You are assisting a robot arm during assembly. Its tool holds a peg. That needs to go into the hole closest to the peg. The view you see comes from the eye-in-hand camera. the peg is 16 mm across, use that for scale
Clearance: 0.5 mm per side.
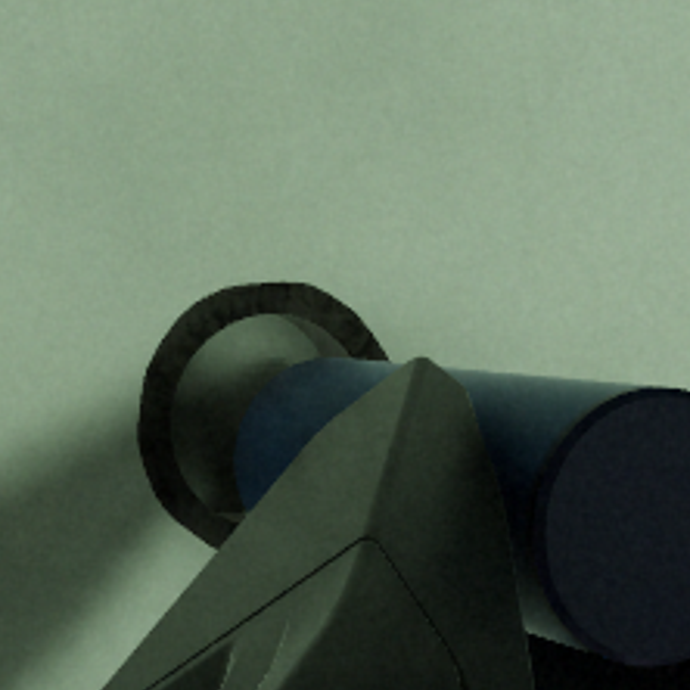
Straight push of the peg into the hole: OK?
Not yet. Swing the peg's rear end 3° toward the bottom of the picture, pivoting on its leading end. Move the peg 1.4 mm toward the top of the picture and 4.5 mm toward the viewer. Then guide it straight in.

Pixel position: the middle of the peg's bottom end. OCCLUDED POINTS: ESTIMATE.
[326, 457]

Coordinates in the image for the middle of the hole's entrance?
[272, 421]

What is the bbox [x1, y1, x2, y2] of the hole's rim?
[170, 313, 371, 527]

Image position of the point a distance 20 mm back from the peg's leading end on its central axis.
[436, 480]

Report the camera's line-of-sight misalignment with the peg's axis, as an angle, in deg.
23°

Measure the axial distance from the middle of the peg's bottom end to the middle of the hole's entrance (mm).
2.1 mm

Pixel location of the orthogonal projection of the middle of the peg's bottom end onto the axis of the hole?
[282, 424]

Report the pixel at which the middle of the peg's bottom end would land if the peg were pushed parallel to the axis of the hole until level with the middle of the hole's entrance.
[316, 454]

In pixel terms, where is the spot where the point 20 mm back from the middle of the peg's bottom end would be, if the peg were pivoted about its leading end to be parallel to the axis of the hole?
[435, 493]

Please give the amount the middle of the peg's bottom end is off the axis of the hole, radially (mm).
4.7 mm
